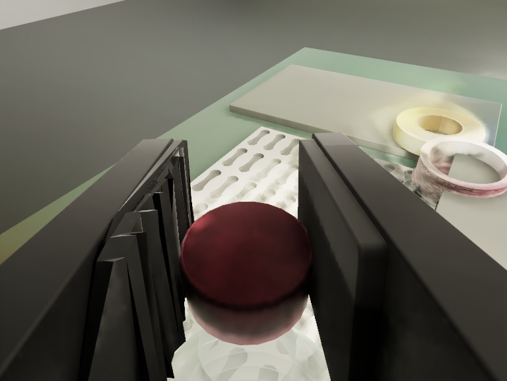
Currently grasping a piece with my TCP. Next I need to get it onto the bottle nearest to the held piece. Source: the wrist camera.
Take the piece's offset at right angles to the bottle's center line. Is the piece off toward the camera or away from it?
away
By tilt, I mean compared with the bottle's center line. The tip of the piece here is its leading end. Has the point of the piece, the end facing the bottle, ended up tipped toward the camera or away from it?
Away from it
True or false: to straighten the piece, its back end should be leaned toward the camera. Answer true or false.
false
